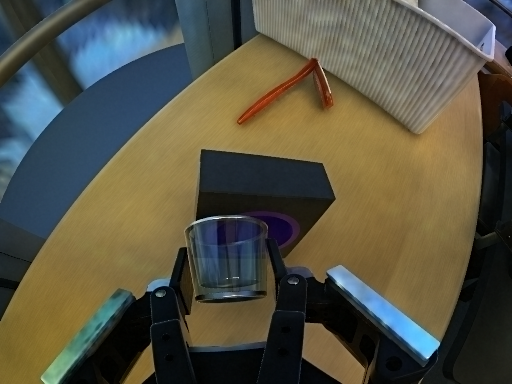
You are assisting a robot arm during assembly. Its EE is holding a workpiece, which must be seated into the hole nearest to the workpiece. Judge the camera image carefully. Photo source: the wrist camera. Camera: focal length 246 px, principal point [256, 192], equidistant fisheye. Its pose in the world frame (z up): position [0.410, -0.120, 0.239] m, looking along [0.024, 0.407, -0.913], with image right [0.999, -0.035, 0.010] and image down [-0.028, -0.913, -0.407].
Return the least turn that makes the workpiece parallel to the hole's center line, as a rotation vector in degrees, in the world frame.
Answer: [-8, -1, 0]
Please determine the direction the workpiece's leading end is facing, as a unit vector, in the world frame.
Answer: [-0.07, 0.99, -0.08]
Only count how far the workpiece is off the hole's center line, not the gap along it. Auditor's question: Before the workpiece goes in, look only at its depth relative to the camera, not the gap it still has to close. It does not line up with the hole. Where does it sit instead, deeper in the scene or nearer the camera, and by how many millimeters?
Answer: Nearer the camera, 20.4 mm
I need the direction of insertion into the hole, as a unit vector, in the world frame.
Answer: [-0.08, 0.97, -0.23]
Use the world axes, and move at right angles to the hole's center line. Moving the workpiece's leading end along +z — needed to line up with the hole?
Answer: no
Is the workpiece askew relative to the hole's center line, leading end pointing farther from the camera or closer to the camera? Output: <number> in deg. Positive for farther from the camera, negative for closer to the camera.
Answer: -8
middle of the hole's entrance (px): [252, 237]
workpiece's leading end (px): [226, 231]
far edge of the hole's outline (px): [252, 253]
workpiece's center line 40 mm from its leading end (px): [231, 299]
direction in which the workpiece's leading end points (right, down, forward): [-0.11, -0.87, 0.48]
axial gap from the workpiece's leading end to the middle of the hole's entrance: 4.9 mm
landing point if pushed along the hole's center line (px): [225, 224]
